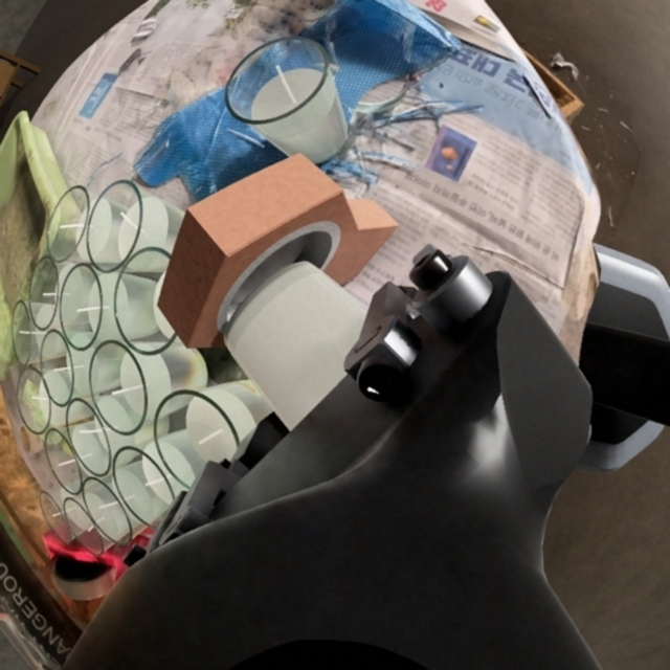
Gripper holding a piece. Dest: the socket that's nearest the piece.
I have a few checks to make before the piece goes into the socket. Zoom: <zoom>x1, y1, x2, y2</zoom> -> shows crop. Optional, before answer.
<zoom>140, 170, 390, 420</zoom>
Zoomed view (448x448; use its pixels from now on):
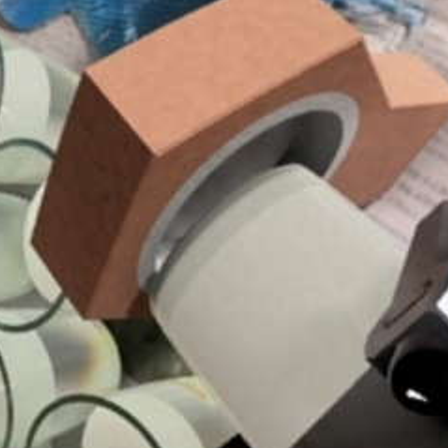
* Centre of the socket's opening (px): x=253, y=201
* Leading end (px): x=228, y=239
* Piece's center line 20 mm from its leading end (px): x=281, y=295
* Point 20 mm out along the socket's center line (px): x=305, y=258
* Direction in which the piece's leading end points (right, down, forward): [-0.69, -0.71, 0.12]
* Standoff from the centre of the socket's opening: 0.2 cm
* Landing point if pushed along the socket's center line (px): x=222, y=233
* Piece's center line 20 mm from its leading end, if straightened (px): x=278, y=297

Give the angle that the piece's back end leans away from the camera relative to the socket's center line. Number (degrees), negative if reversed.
1

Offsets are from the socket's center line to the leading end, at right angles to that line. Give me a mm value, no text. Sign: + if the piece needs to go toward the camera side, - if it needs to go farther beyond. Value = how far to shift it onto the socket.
2

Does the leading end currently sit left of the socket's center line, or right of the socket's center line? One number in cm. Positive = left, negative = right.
1.1

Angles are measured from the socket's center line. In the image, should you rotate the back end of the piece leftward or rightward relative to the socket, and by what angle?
Leftward, 2°
